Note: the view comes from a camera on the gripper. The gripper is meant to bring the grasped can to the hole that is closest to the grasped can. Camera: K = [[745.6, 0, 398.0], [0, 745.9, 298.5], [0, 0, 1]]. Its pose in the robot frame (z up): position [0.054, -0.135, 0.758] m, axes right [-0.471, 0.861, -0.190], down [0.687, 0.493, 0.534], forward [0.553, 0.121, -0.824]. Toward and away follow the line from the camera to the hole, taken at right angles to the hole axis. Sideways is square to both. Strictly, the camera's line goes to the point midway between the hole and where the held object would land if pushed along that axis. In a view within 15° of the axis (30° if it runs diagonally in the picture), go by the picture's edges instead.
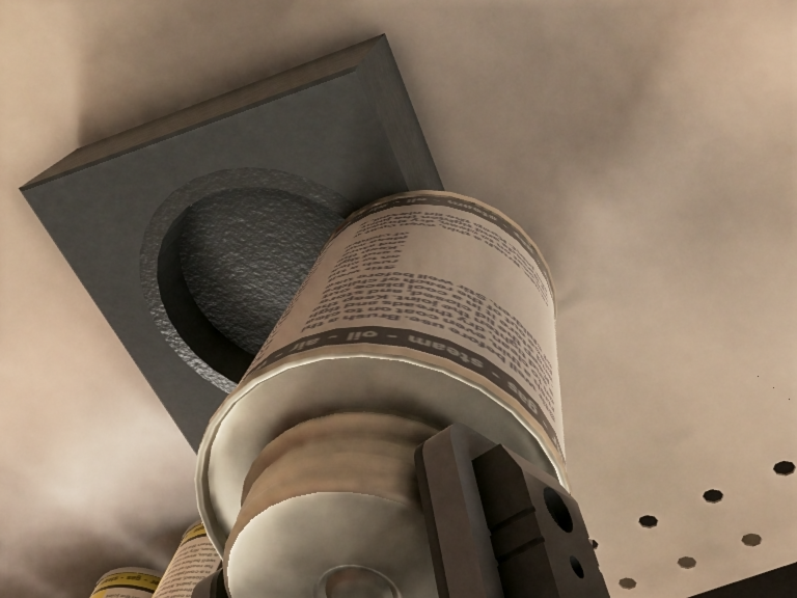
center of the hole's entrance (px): (275, 302)
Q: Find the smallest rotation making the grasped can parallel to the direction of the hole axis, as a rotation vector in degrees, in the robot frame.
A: [-1, 7, 0]
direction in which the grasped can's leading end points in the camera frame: [0.15, -0.44, 0.89]
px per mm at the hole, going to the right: 3.5
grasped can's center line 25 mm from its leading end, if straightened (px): (414, 365)
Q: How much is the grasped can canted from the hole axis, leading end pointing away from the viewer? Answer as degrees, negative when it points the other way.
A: +7
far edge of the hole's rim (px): (244, 387)
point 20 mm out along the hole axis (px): (250, 343)
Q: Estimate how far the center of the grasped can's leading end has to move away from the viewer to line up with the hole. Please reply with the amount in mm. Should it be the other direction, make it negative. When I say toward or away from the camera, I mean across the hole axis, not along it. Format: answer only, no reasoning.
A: +23.4
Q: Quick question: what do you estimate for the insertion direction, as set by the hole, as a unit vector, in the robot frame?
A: [0.00, 0.00, -1.00]
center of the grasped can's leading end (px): (430, 308)
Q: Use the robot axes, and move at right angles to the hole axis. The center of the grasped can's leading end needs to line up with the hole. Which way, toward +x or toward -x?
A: +x
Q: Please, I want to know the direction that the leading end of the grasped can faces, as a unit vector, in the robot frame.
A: [0.12, 0.02, -0.99]
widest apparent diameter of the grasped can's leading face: 248 px
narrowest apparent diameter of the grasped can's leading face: 220 px
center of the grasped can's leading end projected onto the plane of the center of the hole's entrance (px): (433, 298)
